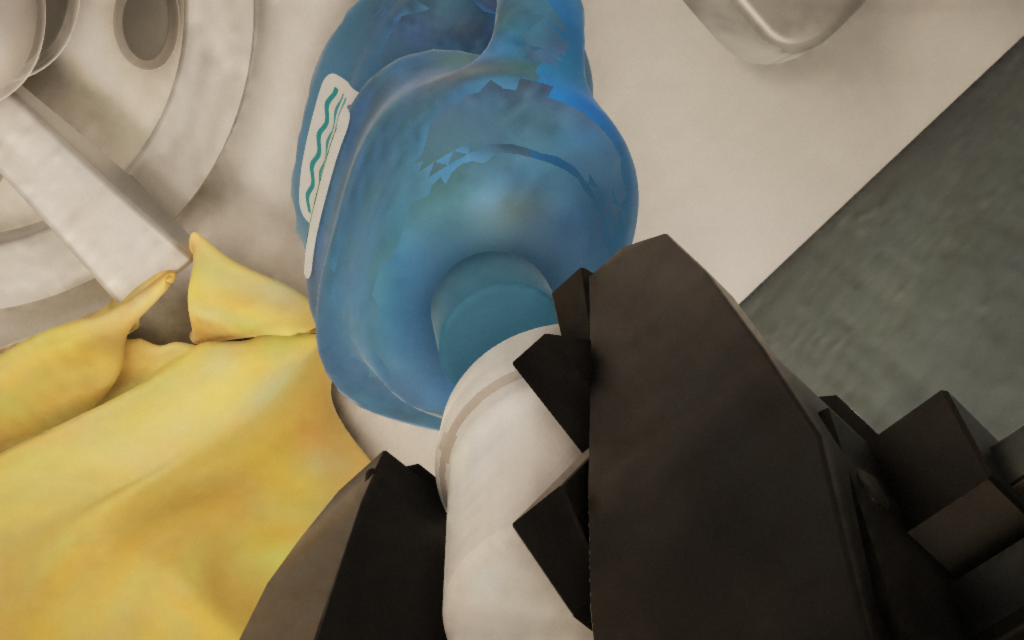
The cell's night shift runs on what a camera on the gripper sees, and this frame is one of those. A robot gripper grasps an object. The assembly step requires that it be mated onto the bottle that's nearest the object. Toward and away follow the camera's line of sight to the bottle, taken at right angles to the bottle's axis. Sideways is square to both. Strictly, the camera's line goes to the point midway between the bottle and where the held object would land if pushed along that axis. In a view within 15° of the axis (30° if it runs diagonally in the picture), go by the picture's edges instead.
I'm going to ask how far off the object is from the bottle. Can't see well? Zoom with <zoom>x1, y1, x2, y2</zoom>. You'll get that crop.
<zoom>300, 90, 850, 640</zoom>
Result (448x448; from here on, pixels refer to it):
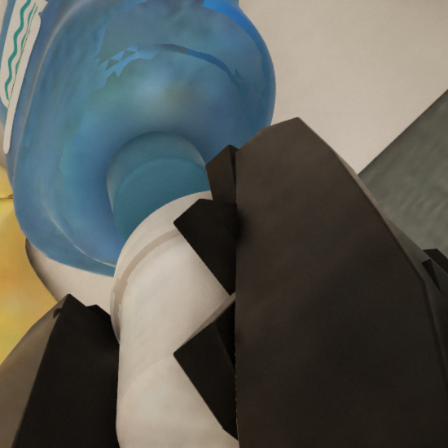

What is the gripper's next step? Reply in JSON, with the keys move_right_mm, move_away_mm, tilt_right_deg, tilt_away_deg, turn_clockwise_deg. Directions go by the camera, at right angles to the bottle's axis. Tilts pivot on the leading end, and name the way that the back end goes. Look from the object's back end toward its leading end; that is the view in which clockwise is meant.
{"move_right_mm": -3.2, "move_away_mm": 0.9, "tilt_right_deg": 13, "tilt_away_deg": -1, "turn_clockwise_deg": 0}

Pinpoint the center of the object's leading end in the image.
[226, 287]

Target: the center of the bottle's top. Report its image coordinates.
[167, 209]

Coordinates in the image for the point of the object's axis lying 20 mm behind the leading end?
[223, 407]

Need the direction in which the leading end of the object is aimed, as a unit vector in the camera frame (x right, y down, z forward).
[0.07, -0.44, 0.89]

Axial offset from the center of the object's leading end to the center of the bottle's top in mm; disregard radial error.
28.0 mm

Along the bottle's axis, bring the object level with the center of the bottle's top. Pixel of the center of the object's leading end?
[186, 195]
